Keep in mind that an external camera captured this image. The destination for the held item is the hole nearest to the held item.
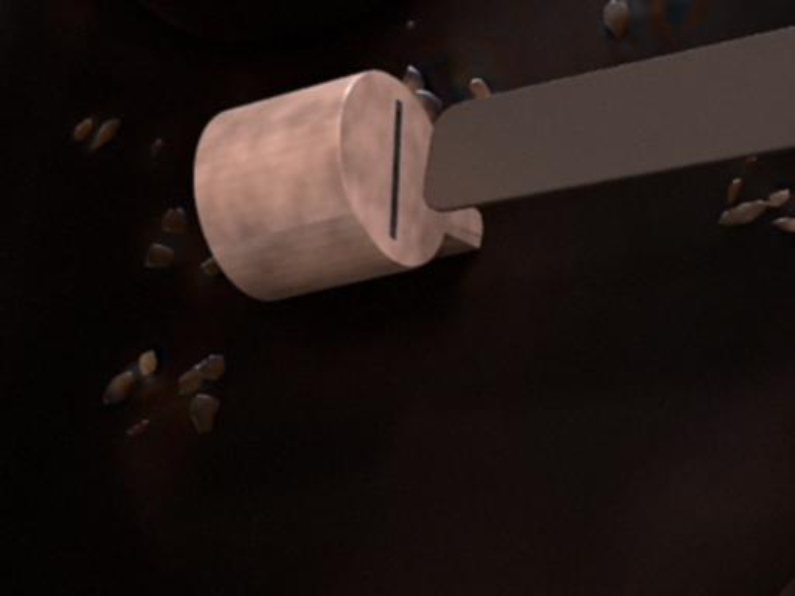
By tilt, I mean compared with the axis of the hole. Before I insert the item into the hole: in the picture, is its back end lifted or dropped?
Dropped
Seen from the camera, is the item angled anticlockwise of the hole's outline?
No
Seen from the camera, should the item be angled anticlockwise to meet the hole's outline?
Yes
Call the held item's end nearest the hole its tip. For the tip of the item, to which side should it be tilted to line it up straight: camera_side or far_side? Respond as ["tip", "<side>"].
["tip", "camera_side"]
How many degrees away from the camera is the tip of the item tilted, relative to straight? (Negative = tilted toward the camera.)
2°
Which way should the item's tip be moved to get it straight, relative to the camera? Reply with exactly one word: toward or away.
toward
